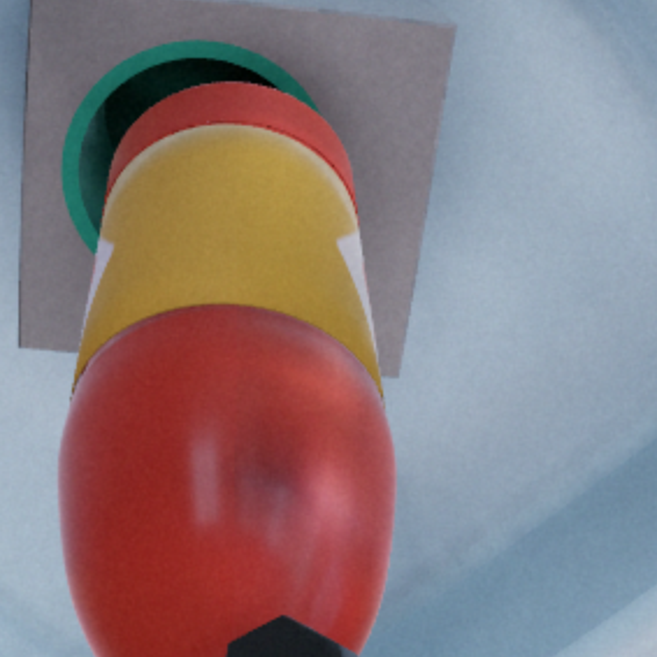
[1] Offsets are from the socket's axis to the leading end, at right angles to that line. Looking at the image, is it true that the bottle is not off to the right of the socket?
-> No

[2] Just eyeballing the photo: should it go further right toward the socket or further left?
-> It should go further left.

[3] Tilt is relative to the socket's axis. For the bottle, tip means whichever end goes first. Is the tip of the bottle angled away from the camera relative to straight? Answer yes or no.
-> no

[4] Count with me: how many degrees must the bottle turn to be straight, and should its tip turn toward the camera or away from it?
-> 13 degrees, away from the camera.
